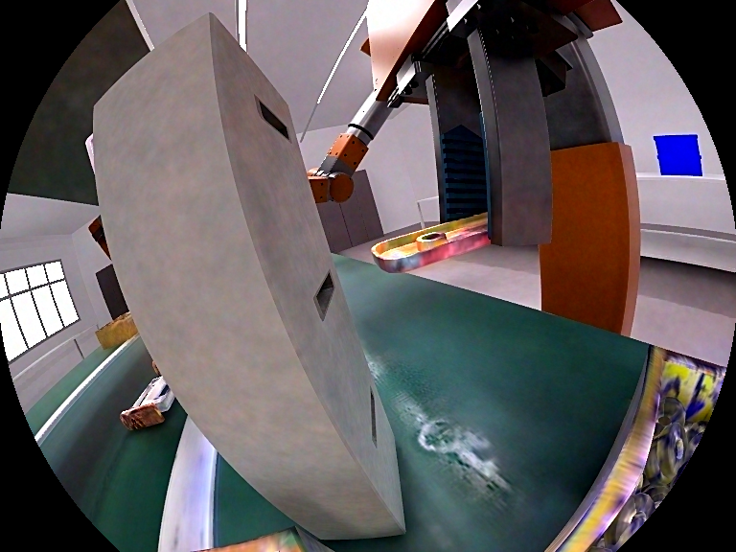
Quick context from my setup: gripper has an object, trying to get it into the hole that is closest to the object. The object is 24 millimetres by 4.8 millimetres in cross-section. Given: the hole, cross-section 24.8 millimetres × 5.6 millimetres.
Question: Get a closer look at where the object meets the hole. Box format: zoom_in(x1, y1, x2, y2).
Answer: zoom_in(250, 80, 580, 410)
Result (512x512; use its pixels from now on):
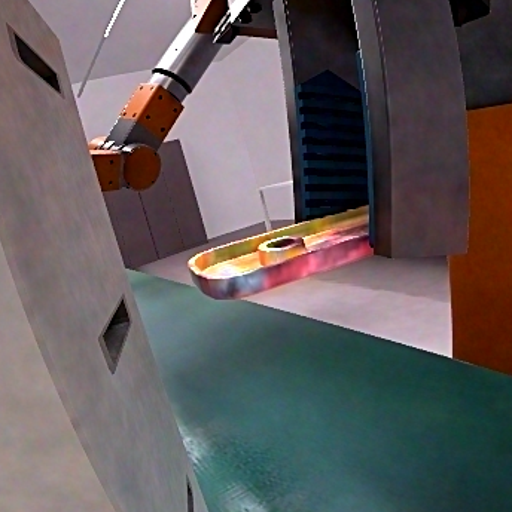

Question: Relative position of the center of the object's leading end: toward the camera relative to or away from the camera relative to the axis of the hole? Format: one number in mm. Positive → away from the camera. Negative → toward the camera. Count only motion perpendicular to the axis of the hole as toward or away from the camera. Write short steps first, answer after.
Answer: Leading end at (195, 281), hole at (118, 327)
Gap along the axis ≈ 16.5 mm
Pushed straight in, it lands at (118, 302)
Its miss has a component of 6.9 px away from the camera
Scale that way ≈ 1.08 px/mm
Offset = 6.9 / 1.08 = 6.4 mm
Answer: 6.4

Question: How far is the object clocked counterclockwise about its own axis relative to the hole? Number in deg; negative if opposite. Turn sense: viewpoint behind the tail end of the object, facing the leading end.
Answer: 6

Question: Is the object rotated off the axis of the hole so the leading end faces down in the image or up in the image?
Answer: Down

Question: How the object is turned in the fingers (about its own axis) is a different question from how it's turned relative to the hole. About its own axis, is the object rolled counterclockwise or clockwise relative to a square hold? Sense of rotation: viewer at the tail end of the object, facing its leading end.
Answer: Counterclockwise

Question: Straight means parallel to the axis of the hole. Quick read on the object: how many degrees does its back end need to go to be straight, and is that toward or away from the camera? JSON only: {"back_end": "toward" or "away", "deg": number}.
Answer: {"back_end": "toward", "deg": 10}

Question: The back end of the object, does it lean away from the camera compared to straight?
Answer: Yes

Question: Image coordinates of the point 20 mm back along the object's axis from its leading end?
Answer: (282, 253)

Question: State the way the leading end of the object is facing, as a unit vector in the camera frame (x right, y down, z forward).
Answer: [-0.94, 0.31, -0.11]

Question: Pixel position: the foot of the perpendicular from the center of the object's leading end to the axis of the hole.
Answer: (201, 305)
